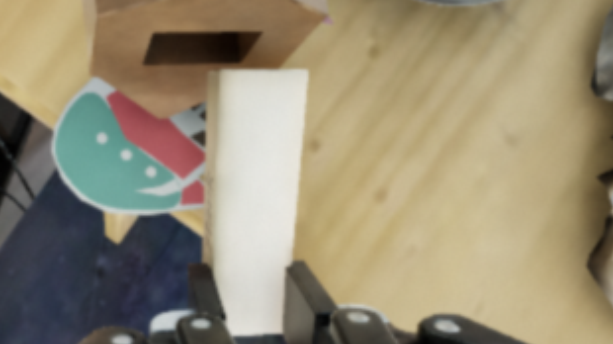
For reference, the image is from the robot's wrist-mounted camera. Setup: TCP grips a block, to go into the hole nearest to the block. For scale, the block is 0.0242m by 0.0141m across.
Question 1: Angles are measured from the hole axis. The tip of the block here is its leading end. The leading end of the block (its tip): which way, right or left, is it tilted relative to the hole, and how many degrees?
Right, 8°

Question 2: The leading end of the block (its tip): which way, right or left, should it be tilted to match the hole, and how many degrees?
Left, 8°

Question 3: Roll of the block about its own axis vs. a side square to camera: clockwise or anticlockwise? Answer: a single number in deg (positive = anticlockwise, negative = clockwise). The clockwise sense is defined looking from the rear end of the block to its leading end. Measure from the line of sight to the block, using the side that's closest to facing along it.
-17

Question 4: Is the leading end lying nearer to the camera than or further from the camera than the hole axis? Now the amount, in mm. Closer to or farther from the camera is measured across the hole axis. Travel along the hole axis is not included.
further, 5 mm

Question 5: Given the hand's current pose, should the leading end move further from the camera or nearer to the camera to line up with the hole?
nearer

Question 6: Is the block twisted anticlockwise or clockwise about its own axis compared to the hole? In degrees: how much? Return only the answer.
anticlockwise, 3°

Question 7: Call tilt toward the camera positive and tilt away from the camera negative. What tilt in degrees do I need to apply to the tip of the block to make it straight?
-19°

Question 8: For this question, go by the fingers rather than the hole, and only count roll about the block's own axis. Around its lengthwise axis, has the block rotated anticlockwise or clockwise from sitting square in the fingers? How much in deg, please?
clockwise, 6°

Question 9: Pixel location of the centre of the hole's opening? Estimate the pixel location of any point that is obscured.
[200, 49]

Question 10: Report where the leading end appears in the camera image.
[256, 70]

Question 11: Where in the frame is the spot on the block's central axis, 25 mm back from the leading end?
[251, 166]

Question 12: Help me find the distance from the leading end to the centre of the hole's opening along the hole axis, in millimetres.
6 mm

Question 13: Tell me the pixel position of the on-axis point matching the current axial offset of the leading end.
[202, 72]

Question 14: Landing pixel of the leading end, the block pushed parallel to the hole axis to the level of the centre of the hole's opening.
[254, 48]

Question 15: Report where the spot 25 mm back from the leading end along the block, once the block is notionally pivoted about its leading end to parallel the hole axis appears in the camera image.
[265, 163]
